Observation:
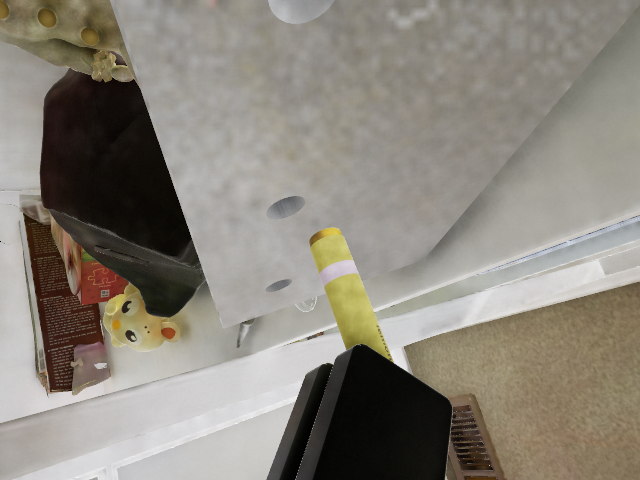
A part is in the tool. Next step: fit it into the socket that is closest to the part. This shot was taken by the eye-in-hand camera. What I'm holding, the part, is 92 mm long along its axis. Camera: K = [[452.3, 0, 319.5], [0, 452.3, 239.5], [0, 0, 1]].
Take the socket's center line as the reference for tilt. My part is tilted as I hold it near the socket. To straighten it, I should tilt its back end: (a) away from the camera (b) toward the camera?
a
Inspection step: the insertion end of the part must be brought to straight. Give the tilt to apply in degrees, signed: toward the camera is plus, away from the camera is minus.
2°
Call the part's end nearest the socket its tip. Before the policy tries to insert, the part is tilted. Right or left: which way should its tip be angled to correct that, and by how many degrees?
Left, 2 degrees
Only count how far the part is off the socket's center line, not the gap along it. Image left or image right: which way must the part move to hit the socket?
Image left
